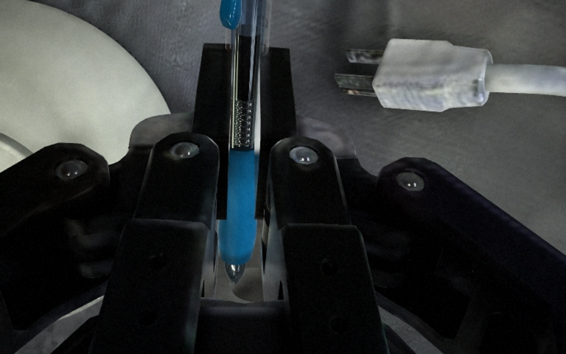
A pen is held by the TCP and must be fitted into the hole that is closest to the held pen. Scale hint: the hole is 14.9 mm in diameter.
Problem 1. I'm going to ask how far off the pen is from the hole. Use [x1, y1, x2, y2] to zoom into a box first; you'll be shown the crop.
[140, 150, 330, 340]
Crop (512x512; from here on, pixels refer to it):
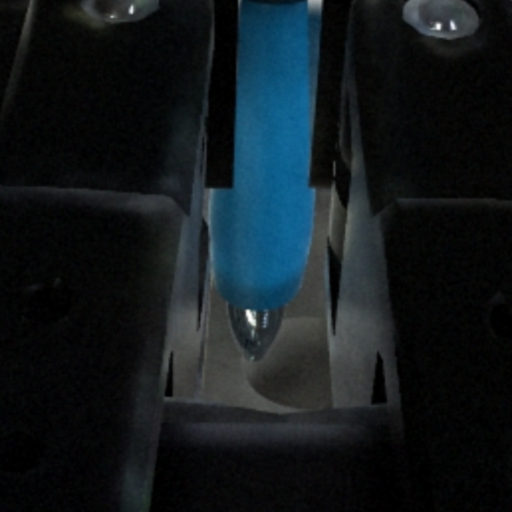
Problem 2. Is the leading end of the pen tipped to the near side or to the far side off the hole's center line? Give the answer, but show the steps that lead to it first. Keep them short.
If it were straight, the pen would be seen about 46° from end-on
It's seen about 40° from end-on
Its back end leans 46 - 40 = 6° to the near side, so its leading end points to the far side
Final answer: far side
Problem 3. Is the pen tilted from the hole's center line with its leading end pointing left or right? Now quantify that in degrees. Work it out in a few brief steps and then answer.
Leading end at [253, 351]
30 mm back along its center line: [263, 159]
If it were straight, that would be at [259, 141]
The difference has a component of 4.7 px right
At about 9.7 px/mm, that's 4.7 / 9.7 = 0.5 mm
Its back end leans asin(0.5 / 30) = 1° that way, so its leading end points left
Final answer: left, 1°
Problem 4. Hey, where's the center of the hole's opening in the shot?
[306, 361]
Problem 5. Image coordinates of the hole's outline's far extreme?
[307, 316]
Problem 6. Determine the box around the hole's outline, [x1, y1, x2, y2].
[241, 316, 371, 409]
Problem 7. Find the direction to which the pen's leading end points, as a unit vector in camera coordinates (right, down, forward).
[-0.08, 0.76, 0.64]
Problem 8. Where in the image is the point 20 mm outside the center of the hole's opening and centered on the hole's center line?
[313, 227]
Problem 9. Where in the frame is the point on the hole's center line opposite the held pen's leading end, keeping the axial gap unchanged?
[307, 351]
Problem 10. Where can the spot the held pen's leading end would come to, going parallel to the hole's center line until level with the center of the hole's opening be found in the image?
[253, 361]
